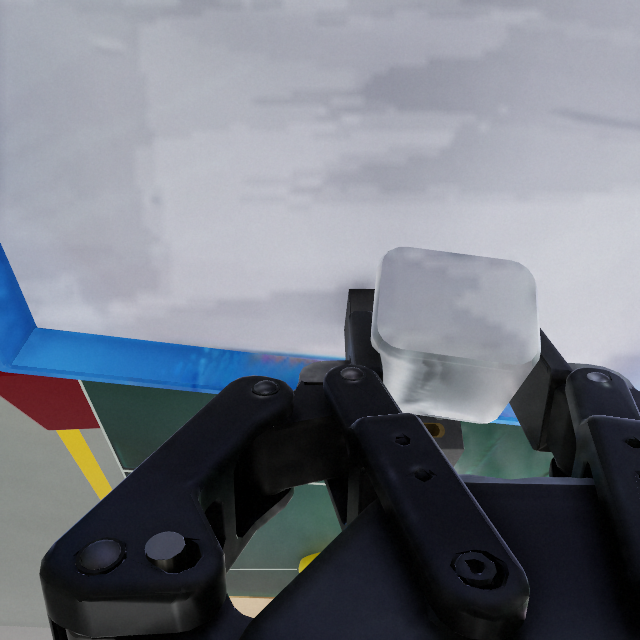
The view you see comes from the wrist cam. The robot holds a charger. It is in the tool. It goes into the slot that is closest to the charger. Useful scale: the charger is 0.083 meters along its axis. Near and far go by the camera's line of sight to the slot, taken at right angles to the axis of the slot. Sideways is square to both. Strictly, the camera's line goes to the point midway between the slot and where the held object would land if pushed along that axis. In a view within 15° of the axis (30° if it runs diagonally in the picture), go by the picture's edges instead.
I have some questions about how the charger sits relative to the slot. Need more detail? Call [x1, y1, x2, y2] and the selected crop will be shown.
[330, 250, 560, 480]
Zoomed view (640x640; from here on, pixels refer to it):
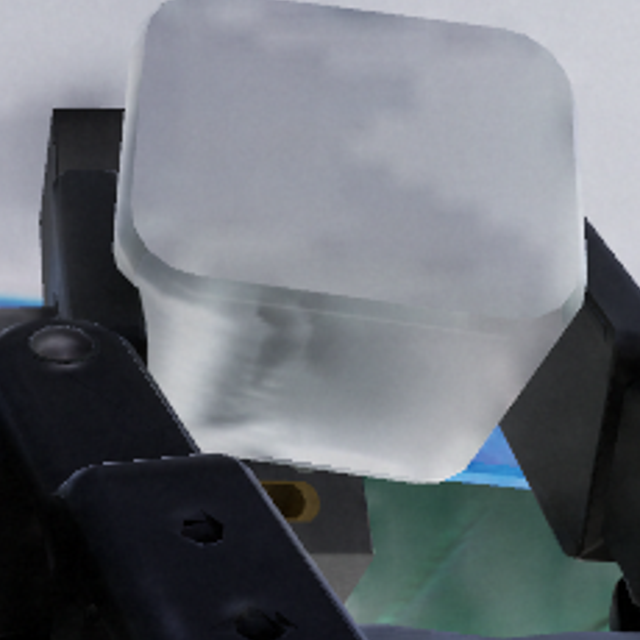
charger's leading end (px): (229, 456)
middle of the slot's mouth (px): (218, 501)
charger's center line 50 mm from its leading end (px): (298, 300)
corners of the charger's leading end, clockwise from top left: (145, 434), (316, 451), (315, 477), (143, 460)
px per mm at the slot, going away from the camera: 6.8
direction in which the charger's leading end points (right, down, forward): [0.00, 0.45, 0.89]
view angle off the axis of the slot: 25°
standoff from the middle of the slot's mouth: 15 mm
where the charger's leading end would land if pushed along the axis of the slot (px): (212, 501)
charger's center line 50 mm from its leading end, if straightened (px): (306, 253)
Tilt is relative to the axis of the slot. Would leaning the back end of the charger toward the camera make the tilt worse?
Yes
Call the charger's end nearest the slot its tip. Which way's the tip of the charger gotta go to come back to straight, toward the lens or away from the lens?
Toward
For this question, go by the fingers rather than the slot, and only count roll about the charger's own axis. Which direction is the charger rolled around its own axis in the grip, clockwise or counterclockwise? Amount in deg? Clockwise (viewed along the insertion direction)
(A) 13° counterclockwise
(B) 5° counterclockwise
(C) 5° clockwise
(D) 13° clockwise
C
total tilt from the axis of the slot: 6°
